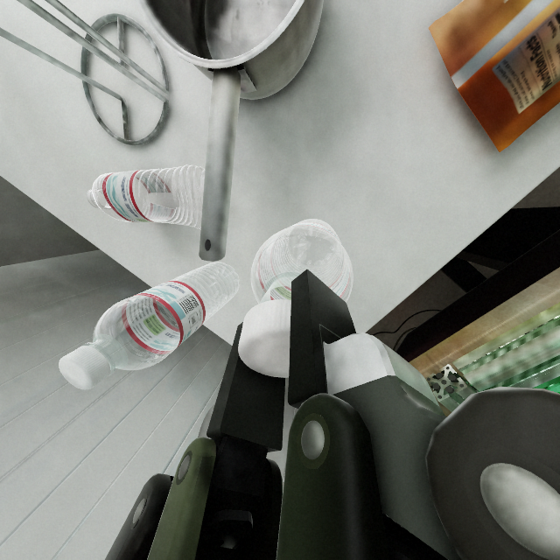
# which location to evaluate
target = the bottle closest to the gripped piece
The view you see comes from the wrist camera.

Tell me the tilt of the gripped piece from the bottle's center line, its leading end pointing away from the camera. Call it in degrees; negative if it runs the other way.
-15
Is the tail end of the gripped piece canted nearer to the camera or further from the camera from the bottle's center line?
Further
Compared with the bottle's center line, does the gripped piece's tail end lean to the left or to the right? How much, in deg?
Right, 14°
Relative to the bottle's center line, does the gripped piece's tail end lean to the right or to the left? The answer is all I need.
Right
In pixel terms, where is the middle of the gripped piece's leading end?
x=282, y=328
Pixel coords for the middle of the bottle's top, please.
x=291, y=301
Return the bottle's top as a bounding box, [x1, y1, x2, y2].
[262, 272, 322, 328]
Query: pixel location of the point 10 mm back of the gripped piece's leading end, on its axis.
x=281, y=354
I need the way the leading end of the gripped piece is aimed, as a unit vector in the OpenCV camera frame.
[0.05, -0.61, 0.79]
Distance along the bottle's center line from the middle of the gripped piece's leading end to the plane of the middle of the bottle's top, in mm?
22.1 mm
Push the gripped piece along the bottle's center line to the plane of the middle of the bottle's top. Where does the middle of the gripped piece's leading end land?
x=292, y=301
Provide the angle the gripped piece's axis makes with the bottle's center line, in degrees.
20°
